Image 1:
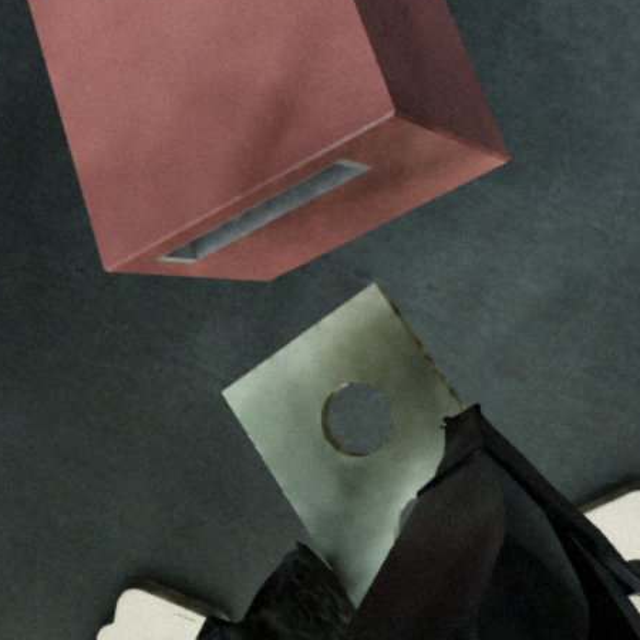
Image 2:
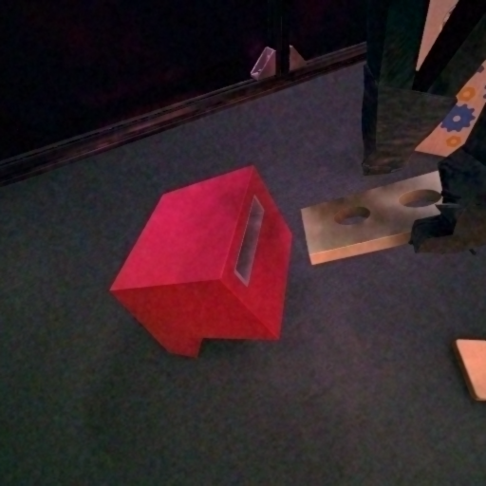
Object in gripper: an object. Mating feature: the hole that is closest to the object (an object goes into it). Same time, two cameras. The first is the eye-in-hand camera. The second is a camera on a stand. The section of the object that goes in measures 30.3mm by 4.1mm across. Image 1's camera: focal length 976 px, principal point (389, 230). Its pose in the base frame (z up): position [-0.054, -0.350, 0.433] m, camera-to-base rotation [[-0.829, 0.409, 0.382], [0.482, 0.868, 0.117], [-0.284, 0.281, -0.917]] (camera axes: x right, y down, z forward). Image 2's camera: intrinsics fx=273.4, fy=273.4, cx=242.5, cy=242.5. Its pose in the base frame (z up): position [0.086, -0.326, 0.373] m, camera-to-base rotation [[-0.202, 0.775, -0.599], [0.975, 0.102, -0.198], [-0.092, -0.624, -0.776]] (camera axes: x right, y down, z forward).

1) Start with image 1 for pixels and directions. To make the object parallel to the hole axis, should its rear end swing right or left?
left

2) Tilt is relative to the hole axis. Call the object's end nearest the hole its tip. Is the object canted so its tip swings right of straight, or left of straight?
Left

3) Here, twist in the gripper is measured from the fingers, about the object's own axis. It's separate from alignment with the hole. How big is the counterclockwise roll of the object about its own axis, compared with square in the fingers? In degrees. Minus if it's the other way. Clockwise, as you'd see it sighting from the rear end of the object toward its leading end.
-15

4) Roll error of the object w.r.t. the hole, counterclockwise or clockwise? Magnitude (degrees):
clockwise, 14°

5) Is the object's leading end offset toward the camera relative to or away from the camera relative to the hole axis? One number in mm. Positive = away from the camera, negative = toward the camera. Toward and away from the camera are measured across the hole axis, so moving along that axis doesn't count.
2.3

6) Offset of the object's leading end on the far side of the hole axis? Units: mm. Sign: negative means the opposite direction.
2.3
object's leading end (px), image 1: (300, 336)
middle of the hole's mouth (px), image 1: (261, 214)
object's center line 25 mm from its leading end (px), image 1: (388, 472)
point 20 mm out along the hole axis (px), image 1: (300, 330)
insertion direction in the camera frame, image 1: [-0.33, -0.91, 0.25]
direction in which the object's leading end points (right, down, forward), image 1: [-0.56, -0.80, 0.22]
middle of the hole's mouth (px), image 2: (251, 236)
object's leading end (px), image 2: (305, 233)
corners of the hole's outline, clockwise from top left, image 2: (254, 196), (263, 212), (247, 283), (235, 269)
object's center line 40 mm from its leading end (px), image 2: (435, 200)
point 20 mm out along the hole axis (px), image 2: (302, 227)
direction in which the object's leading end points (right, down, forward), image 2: [-0.93, 0.24, 0.26]
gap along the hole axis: 20.5 mm
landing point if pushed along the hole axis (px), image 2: (252, 242)
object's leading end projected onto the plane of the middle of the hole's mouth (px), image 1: (261, 219)

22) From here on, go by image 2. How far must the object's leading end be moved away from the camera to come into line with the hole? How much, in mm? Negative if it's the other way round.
-0.4
